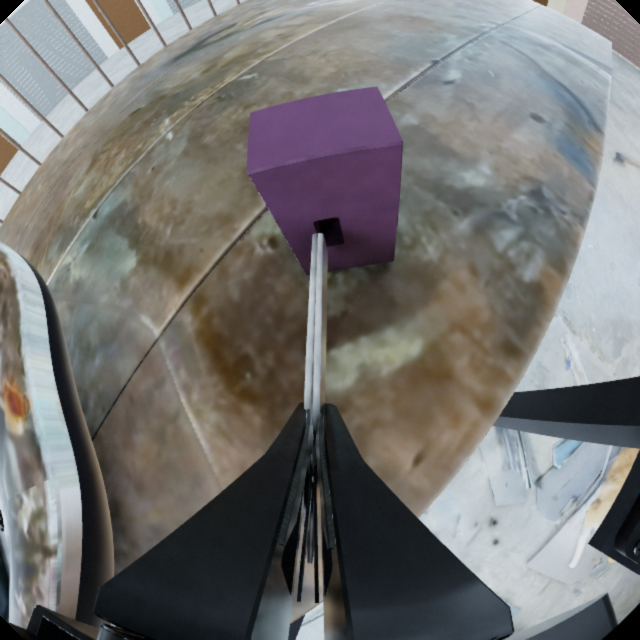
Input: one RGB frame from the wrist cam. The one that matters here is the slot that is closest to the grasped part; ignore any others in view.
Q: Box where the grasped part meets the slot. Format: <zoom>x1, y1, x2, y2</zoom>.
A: <zoom>230, 200, 430, 400</zoom>
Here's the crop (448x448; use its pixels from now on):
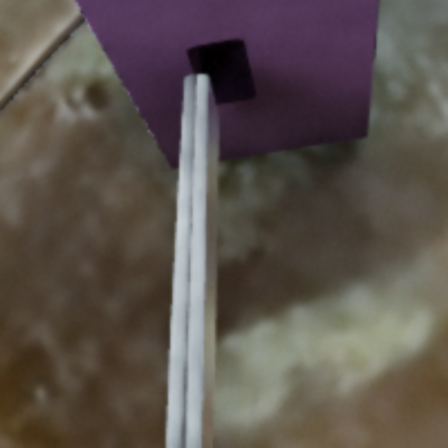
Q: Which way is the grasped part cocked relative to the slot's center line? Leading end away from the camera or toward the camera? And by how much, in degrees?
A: 0°
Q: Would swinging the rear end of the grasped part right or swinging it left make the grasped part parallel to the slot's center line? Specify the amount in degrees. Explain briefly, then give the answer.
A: Leading end at [202, 95]
50 mm back along its center line: [192, 398]
If it were straight, that would be at [239, 396]
The difference has a component of 47.4 px left
At about 6.82 px/mm, that's 47.4 / 6.82 = 7.0 mm
Its rear end leans asin(7.0 / 50) = 8° that way, so its leading end points right
So: right, 8°
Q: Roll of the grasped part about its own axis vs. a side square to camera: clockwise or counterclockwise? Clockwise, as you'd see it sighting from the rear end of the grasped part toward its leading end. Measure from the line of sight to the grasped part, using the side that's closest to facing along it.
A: counterclockwise
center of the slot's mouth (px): [223, 74]
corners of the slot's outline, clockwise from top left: [184, 48], [243, 37], [257, 98], [206, 106]
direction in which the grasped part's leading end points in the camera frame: [0.03, -0.96, 0.26]
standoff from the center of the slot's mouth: 3.7 mm
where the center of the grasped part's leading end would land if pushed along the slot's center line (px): [200, 77]
